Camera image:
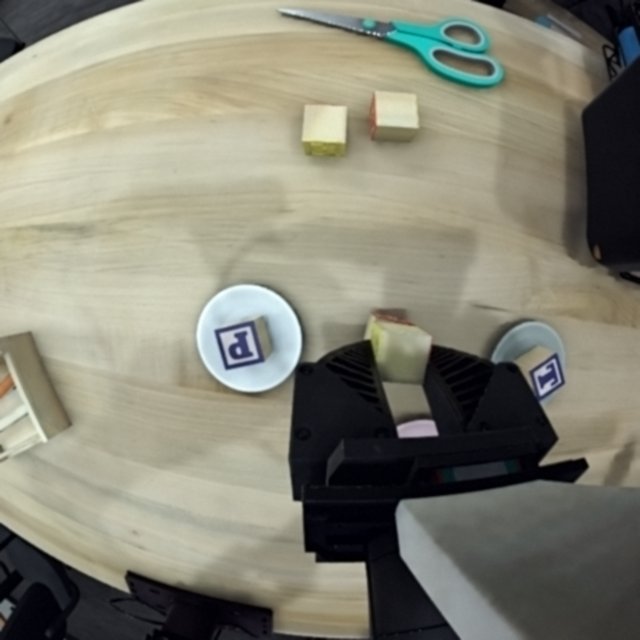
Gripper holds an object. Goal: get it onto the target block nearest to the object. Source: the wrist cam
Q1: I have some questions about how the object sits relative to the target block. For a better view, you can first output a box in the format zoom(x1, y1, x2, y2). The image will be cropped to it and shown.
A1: zoom(350, 290, 460, 400)
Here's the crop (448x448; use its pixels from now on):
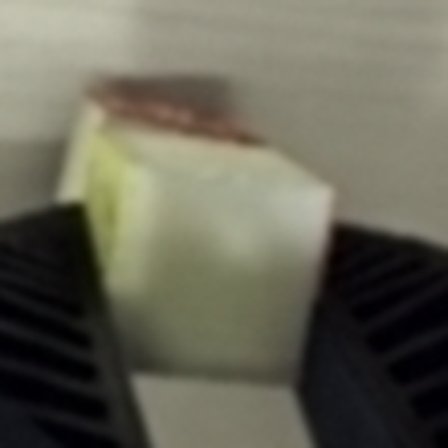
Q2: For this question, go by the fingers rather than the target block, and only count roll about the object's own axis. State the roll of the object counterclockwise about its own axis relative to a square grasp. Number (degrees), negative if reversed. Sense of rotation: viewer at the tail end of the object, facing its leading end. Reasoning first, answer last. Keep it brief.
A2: Across its leading end, its midline runs from (156, 317) to (186, 137)
Square in the fingers, that would run from (164, 317) to (178, 137)
So it's rolled about 6° clockwise
Answer: -6
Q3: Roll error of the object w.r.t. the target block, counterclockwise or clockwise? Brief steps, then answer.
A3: Across its leading end, its midline runs from (156, 317) to (186, 137)
Matched to the target block, that would run from (147, 316) to (195, 139)
So it's rolled about 5° counterclockwise
Answer: Counterclockwise
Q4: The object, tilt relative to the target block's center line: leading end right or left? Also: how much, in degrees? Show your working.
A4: Leading end at (171, 229)
20 mm back along its center line: (202, 263)
If it were straight, that would be at (195, 257)
The difference has a component of 6.8 px right
At about 6.9 px/mm, that's 6.8 / 6.9 = 1.0 mm
Its tail end leans asin(1.0 / 20) = 3° that way, so its leading end points left
Answer: Left, 3°
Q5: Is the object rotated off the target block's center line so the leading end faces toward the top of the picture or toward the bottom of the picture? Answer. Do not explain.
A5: Up
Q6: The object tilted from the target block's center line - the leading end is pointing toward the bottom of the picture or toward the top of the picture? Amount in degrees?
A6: Up, 2°
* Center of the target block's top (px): (166, 216)
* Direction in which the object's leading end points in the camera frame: [-0.01, -0.17, 0.99]
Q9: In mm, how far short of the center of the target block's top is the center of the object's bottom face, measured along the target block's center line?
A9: Unclear when looking along the axis: about 0 to 16 mm. A look from the side would settle it.
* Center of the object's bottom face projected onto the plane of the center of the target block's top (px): (162, 217)
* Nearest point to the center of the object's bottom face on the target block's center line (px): (176, 227)
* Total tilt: 4°
